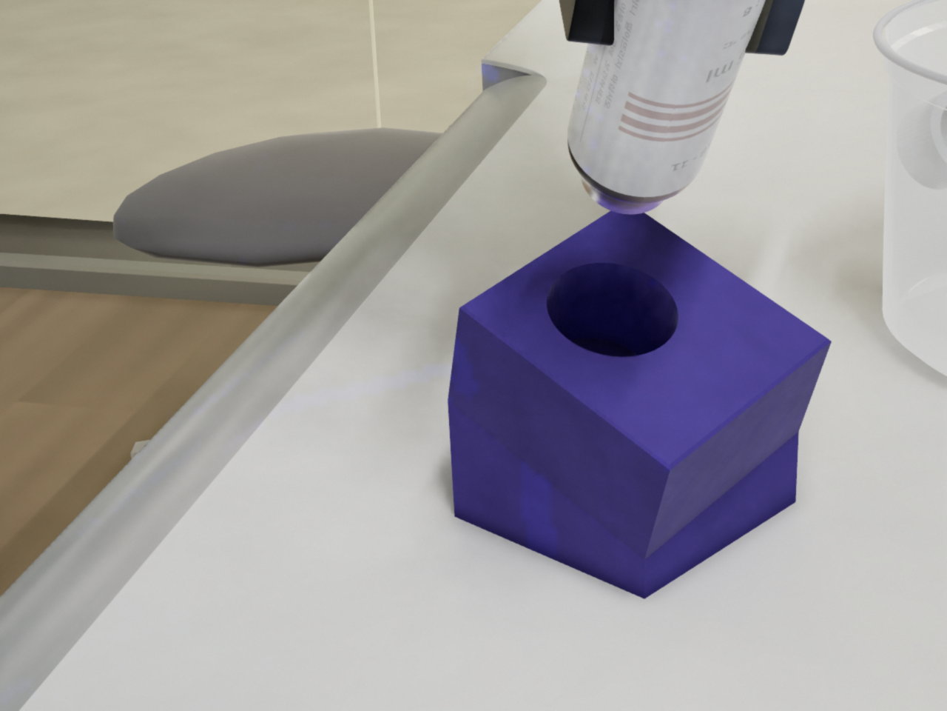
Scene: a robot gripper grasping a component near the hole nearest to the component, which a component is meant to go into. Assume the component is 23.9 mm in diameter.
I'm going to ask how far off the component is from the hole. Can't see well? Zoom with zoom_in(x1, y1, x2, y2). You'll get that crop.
zoom_in(320, 0, 910, 590)
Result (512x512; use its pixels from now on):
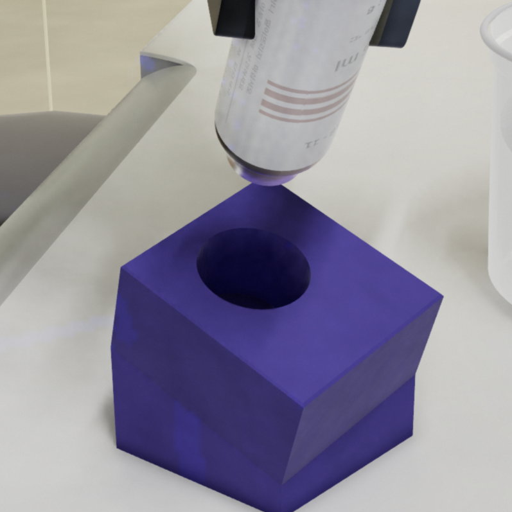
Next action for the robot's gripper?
Swing the component's back end 3° left and 14° to the far side, pivoting on its leading end. Move the component 2.7 mm right and 3.6 mm to the near side. Then push it straight in.
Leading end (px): (265, 153)
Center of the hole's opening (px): (253, 267)
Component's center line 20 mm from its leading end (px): (284, 91)
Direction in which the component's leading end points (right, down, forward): [-0.10, 0.49, 0.87]
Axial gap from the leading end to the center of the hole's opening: 28.3 mm
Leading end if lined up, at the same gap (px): (275, 166)
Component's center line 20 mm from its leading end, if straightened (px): (282, 72)
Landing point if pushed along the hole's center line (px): (243, 253)
